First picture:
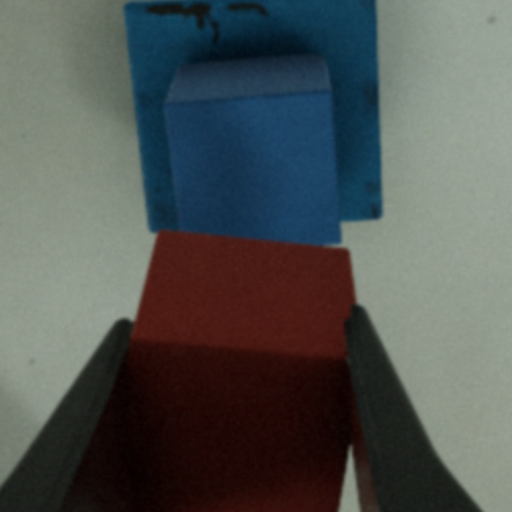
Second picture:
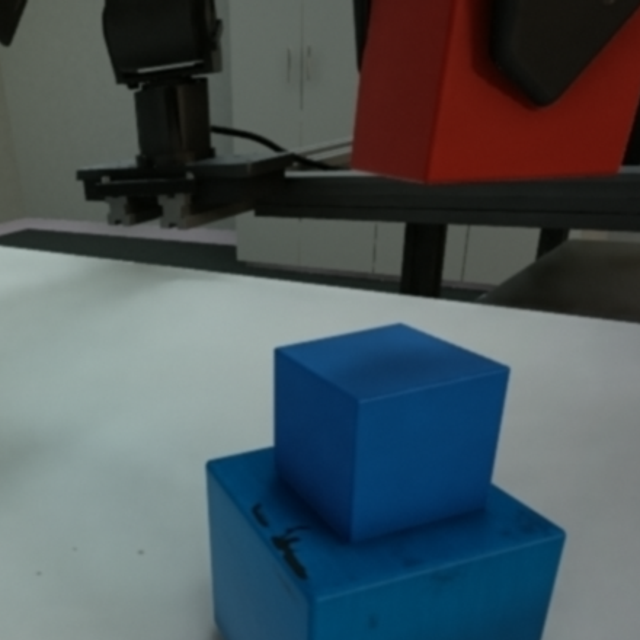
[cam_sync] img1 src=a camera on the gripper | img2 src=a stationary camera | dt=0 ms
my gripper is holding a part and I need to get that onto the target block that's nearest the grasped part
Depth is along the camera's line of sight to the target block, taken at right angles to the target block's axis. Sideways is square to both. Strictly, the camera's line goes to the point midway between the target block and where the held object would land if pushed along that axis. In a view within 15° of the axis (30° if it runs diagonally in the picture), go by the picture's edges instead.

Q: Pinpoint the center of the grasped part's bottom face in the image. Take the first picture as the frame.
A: [244, 321]

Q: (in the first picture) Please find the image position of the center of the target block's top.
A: [255, 176]

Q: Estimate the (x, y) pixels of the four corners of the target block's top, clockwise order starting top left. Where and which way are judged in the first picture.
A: [162, 102], [332, 89], [343, 246], [181, 258]

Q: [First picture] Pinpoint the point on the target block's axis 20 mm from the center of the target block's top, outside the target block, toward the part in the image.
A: [252, 220]

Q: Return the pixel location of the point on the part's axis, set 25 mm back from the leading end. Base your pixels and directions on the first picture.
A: [237, 428]

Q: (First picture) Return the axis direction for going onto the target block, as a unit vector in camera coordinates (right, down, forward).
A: [-0.01, -0.31, 0.95]

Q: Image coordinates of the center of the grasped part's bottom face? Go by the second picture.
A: [468, 172]

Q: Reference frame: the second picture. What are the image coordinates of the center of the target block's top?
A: [382, 355]

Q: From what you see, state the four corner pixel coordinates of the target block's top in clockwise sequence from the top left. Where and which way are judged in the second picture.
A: [271, 346], [401, 319], [514, 365], [357, 401]

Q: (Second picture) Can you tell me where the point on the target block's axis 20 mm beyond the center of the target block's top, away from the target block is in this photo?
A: [390, 245]

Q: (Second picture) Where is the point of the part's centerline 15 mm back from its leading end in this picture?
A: [487, 68]

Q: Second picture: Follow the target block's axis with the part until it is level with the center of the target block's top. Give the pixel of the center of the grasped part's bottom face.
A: [447, 346]

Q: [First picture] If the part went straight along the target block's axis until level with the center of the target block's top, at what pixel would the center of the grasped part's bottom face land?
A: [250, 240]

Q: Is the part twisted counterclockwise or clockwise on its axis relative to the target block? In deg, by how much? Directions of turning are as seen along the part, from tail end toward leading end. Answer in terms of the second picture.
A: clockwise, 11°

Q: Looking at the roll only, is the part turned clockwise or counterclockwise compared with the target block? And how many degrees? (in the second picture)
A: clockwise, 11°

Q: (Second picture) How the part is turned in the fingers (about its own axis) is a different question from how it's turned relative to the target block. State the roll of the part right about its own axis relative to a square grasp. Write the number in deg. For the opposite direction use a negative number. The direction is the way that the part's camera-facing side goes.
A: -10

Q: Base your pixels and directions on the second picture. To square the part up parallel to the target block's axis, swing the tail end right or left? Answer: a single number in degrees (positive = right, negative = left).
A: -3

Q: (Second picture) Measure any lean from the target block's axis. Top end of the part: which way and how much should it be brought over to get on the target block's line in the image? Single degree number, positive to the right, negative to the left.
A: -3°

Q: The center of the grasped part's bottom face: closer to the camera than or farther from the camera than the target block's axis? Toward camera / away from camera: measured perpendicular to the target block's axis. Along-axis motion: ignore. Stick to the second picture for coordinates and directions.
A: farther

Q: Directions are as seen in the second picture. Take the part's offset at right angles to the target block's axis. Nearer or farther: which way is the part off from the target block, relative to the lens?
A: Farther

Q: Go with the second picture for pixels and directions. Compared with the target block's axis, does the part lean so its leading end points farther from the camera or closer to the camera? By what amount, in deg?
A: closer, 2°

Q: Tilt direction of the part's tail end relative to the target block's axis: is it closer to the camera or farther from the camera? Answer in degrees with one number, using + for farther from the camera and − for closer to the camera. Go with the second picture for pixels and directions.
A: 2

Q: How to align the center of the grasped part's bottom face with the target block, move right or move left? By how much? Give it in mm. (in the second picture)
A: left, 10.7 mm

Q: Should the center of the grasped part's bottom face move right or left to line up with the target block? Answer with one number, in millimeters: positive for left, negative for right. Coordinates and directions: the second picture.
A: 10.7

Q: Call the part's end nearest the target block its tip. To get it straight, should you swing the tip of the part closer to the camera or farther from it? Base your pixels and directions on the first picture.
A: farther

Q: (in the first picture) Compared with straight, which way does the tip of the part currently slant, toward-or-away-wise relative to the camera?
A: Toward the camera
